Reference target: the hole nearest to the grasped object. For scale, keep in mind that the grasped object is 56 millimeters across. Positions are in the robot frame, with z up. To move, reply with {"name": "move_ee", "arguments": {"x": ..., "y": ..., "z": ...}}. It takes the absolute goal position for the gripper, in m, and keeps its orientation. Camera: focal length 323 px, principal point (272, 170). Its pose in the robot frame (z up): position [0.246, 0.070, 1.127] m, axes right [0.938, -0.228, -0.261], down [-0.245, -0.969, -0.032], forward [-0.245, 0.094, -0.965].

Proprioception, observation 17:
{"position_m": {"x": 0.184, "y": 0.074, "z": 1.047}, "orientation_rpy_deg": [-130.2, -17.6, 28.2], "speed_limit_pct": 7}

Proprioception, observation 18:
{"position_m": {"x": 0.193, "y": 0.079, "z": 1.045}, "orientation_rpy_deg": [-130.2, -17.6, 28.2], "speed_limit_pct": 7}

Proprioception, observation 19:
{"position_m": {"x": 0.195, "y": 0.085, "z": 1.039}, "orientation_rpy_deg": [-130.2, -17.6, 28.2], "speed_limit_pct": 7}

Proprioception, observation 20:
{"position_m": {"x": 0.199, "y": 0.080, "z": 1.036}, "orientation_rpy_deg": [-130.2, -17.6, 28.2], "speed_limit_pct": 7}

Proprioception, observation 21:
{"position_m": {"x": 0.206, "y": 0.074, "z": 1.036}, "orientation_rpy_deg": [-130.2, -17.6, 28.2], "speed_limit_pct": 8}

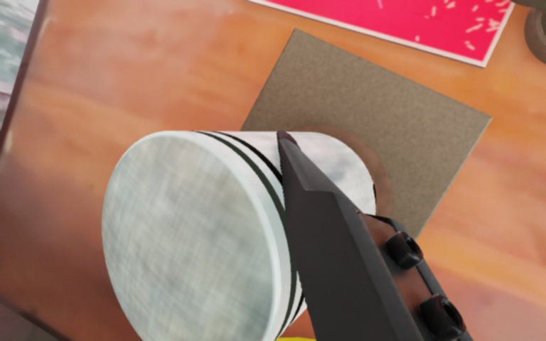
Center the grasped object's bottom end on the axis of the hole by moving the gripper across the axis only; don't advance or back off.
{"name": "move_ee", "arguments": {"x": 0.206, "y": 0.074, "z": 1.036}}

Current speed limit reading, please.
8%

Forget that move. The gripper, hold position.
{"name": "move_ee", "arguments": {"x": 0.206, "y": 0.074, "z": 1.036}}

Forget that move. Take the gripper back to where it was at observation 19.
{"name": "move_ee", "arguments": {"x": 0.195, "y": 0.085, "z": 1.039}}
